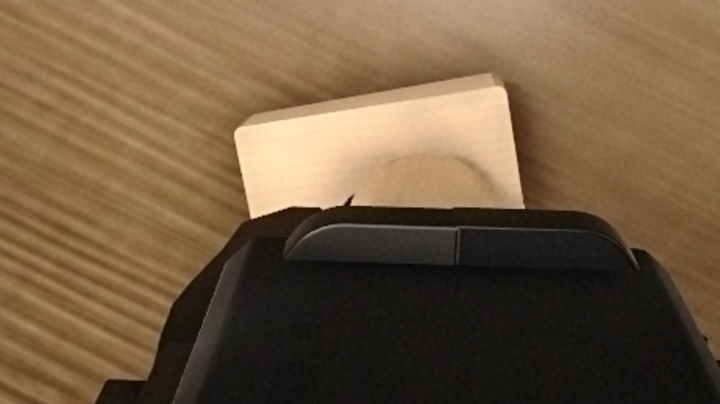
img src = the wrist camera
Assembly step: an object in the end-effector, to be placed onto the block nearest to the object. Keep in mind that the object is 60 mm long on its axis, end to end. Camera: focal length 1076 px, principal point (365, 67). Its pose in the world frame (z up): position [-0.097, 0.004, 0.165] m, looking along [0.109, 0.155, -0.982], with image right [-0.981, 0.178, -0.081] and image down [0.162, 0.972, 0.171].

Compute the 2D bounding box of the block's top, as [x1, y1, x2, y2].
[231, 83, 547, 373]
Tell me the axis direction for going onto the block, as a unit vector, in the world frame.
[0.00, 0.00, -1.00]
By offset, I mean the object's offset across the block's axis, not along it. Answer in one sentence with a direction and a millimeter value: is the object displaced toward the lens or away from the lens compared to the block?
It is displaced 4 mm toward the lens.
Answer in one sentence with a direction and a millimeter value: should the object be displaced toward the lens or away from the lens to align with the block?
It should be displaced 4 mm away from the lens.
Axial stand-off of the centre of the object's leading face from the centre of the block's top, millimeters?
5 mm
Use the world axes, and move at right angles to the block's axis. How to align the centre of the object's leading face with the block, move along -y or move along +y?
+y
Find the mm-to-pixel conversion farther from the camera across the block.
5.8
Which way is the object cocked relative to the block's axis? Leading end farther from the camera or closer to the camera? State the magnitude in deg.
0°
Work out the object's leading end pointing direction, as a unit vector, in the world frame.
[0.03, -0.02, -1.00]
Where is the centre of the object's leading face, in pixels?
(423, 226)
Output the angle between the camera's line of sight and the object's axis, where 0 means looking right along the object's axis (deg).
19°
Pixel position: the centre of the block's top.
(390, 233)
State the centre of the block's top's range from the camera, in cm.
18.0 cm
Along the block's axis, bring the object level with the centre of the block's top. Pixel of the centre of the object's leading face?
(424, 217)
